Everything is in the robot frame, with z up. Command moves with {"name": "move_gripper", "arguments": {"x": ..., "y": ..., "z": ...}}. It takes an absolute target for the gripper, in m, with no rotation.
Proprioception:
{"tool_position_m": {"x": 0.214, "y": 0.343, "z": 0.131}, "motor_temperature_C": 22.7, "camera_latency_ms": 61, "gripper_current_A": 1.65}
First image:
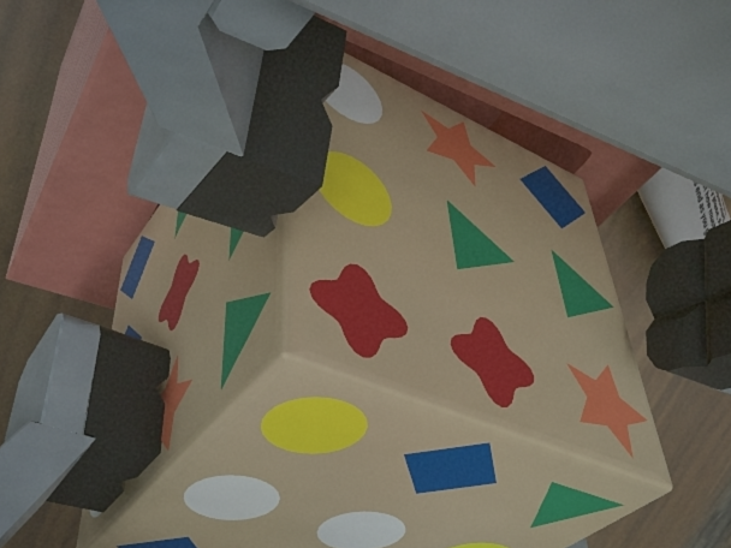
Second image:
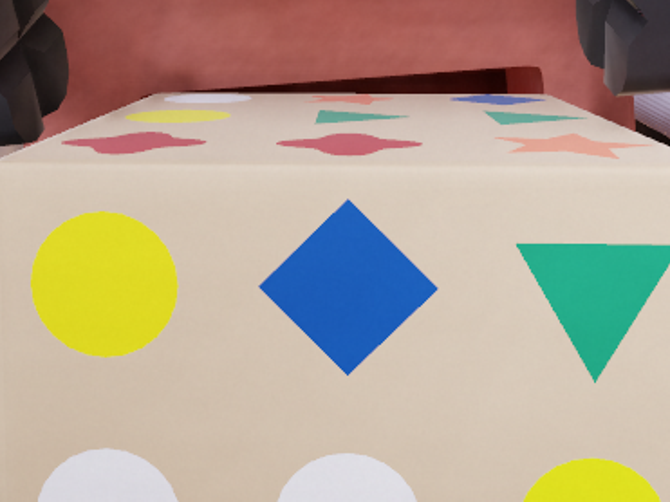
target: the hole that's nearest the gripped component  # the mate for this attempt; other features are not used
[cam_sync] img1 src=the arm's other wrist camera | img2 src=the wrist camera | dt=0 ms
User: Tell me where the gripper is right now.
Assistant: {"x": 0.214, "y": 0.343, "z": 0.131}
